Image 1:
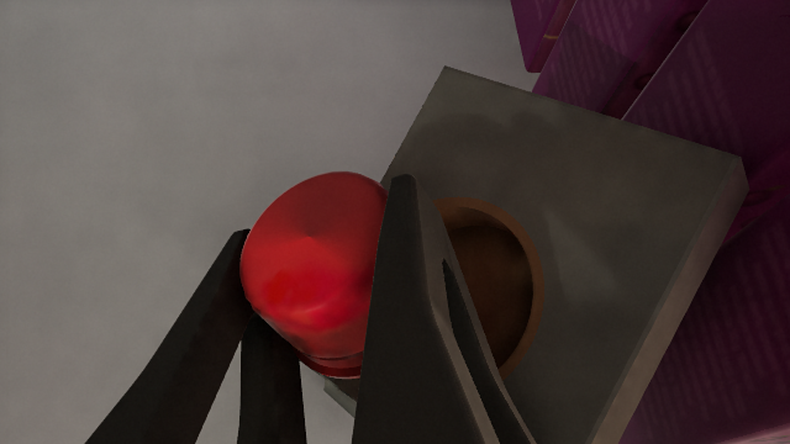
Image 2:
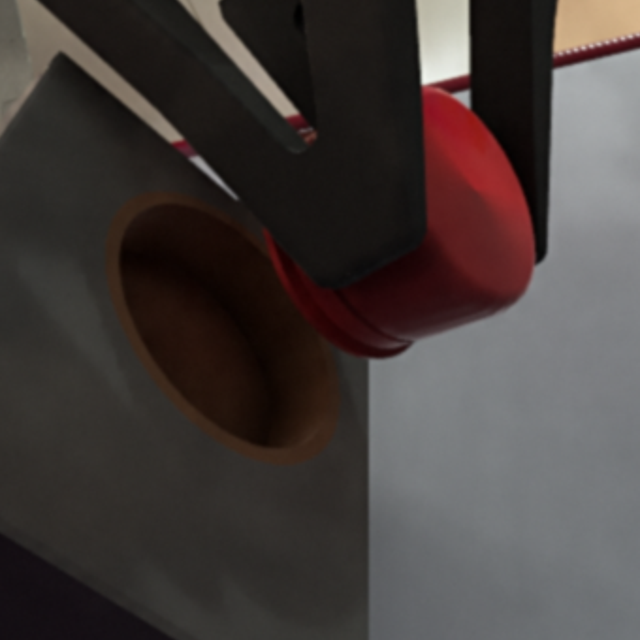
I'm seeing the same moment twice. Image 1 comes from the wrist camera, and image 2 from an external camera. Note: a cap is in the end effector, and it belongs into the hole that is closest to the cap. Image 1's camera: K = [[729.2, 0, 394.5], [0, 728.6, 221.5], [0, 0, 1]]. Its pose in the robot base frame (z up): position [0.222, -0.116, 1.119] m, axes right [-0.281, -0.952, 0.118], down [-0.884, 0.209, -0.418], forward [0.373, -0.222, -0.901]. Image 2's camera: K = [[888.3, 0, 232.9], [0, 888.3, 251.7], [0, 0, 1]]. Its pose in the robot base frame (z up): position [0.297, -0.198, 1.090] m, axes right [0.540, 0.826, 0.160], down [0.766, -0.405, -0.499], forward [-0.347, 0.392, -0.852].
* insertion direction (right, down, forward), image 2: [-0.67, 0.55, 0.50]
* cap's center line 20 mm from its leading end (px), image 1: (312, 240)
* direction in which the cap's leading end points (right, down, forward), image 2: [-0.68, 0.34, 0.65]
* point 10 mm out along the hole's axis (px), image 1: (417, 284)
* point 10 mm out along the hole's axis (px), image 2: (282, 280)
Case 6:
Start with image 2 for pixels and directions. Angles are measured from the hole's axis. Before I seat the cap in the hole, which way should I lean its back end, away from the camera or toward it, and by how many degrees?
Away from the camera, by 11 degrees.
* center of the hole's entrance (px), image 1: (441, 296)
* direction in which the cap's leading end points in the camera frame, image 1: [0.42, 0.55, 0.72]
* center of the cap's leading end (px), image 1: (365, 297)
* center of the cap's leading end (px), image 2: (343, 244)
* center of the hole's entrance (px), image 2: (231, 318)
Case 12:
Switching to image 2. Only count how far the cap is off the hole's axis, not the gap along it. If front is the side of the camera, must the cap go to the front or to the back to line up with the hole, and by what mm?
To the front, 8.2 mm.
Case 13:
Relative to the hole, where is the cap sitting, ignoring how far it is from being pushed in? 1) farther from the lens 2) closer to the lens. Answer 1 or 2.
1
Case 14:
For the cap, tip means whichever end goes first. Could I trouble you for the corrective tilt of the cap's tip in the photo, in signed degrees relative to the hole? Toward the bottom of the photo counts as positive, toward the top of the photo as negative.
+10°
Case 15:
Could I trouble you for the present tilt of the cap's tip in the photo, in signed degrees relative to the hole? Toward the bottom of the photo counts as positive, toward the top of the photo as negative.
-10°
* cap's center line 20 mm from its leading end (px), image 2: (468, 188)
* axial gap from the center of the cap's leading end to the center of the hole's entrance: 16.4 mm
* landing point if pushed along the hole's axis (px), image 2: (261, 306)
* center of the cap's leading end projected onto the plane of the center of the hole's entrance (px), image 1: (407, 316)
